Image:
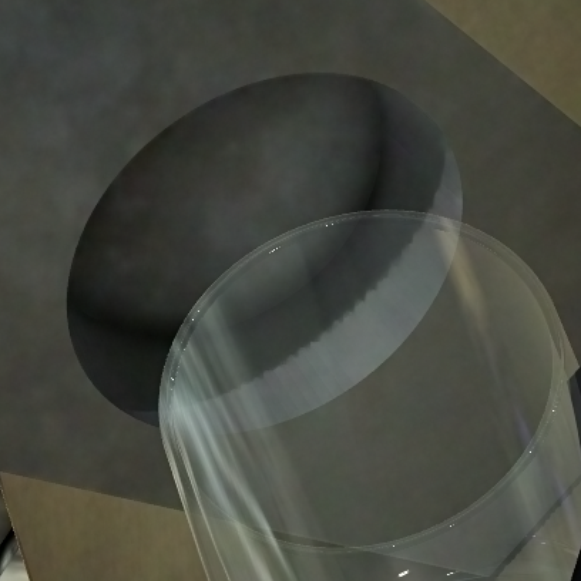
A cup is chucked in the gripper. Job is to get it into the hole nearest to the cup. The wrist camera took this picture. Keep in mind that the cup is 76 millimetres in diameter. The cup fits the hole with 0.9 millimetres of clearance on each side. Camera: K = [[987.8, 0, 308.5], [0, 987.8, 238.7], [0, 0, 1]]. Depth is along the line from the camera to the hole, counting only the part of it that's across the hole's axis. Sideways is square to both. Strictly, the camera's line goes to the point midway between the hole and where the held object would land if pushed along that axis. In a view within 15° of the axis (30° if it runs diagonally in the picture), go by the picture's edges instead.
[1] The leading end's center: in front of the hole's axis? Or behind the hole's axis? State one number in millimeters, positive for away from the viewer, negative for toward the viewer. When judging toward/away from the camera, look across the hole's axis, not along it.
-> +22.3
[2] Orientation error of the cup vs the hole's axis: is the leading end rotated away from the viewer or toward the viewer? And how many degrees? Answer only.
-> Away, 16 degrees
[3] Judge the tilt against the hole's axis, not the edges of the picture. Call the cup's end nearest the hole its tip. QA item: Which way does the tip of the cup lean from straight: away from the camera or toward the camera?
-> The tip leans 16° away from the camera.
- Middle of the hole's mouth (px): (279, 271)
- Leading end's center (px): (366, 396)
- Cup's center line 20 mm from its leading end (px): (391, 464)
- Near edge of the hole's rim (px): (172, 123)
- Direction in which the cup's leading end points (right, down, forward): [-0.16, -0.43, 0.89]
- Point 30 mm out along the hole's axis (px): (355, 373)
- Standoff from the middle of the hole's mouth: 17.4 mm
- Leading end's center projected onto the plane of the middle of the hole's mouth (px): (325, 340)
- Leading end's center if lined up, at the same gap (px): (321, 327)
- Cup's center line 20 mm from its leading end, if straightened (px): (421, 472)
